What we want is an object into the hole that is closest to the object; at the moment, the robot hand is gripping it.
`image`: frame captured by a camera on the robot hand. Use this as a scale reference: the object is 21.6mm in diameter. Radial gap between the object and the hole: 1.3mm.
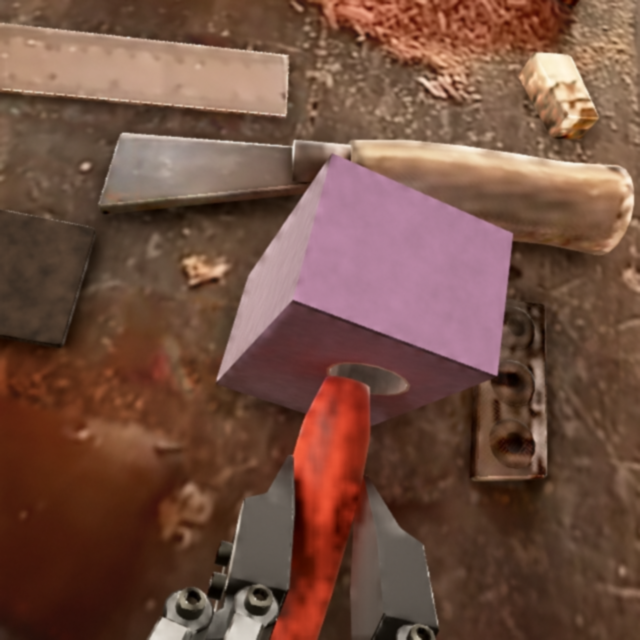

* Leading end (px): [347, 383]
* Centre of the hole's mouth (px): [367, 379]
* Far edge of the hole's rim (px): [364, 391]
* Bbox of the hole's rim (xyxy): [329, 363, 406, 394]
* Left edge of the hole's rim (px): [328, 371]
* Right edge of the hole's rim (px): [406, 388]
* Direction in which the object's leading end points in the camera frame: [0.24, -0.92, 0.30]
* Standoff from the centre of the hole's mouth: 3 mm
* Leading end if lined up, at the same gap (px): [365, 388]
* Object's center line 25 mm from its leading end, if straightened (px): [330, 462]
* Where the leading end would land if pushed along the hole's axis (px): [349, 374]

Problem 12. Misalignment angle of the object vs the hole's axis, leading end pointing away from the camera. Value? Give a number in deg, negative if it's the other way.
-6.5

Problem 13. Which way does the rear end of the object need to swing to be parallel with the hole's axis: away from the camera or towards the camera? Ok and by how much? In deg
6.5° towards

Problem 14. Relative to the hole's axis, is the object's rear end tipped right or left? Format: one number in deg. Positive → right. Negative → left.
-1.2
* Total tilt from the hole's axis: 6.6°
